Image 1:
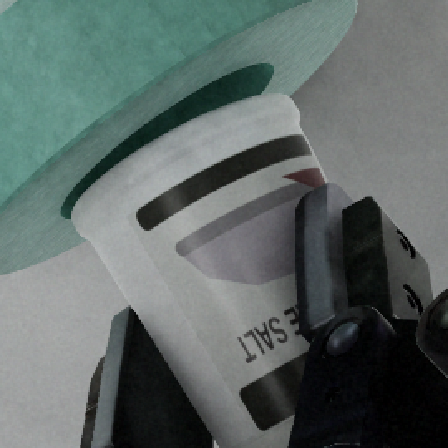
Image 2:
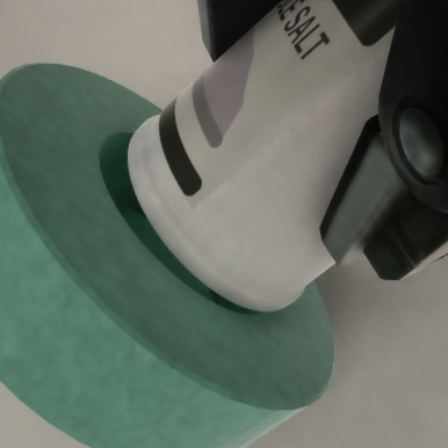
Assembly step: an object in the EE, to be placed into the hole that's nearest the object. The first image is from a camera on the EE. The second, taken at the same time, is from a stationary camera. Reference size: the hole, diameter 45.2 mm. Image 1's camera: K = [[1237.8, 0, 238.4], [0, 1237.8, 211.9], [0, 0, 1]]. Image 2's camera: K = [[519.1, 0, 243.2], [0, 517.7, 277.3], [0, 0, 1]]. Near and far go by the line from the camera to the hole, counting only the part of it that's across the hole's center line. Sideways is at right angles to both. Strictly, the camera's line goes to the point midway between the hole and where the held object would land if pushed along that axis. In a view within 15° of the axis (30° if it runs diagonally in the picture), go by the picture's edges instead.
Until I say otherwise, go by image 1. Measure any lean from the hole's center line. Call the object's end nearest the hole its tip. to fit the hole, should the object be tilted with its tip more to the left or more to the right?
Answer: left
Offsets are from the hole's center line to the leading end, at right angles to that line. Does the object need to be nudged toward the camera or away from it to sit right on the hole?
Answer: Toward it
